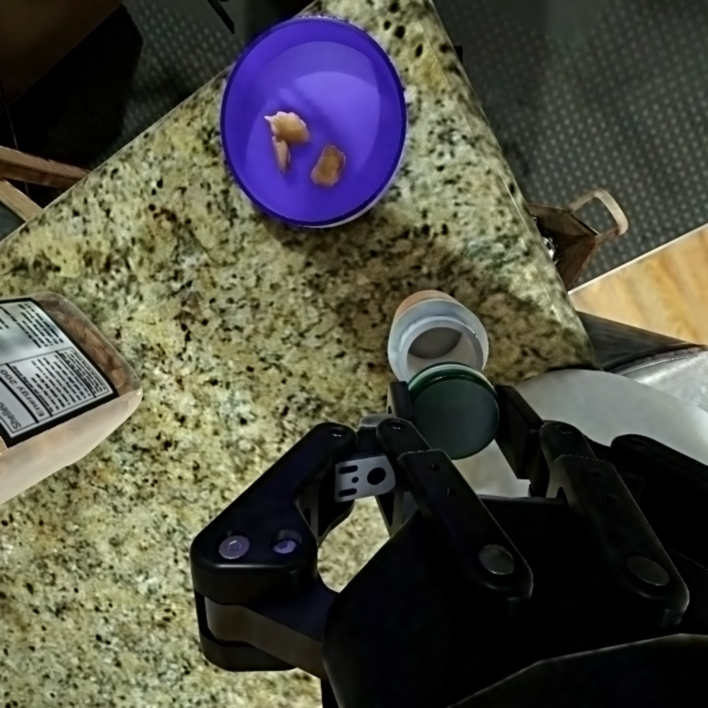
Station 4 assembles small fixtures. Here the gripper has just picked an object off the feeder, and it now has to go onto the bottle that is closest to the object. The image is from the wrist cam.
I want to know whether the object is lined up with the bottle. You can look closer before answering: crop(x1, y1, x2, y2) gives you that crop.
crop(340, 200, 620, 480)
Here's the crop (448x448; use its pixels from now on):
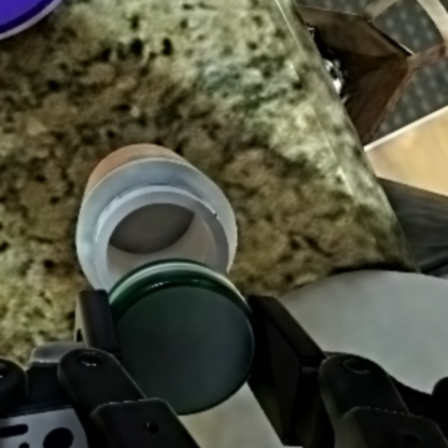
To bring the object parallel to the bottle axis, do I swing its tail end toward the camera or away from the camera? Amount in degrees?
toward, 7°
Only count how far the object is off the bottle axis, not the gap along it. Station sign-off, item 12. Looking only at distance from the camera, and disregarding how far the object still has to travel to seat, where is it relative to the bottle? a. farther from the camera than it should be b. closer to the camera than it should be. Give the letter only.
a
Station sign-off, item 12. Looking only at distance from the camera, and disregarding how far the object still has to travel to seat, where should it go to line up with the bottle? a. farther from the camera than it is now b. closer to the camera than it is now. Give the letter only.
b
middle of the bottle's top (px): (160, 256)
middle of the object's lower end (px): (170, 326)
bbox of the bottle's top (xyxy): [94, 191, 229, 319]
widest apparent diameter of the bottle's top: 136 px
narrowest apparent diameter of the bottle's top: 126 px
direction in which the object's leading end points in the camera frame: [0.04, -0.33, 0.94]
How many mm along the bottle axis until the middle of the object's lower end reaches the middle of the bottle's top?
Can't tell exactly from nearly end-on: about 0 to 18 mm. A side view would help.
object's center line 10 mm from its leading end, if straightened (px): (174, 340)
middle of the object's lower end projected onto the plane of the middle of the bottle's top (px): (165, 310)
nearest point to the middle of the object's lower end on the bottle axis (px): (165, 268)
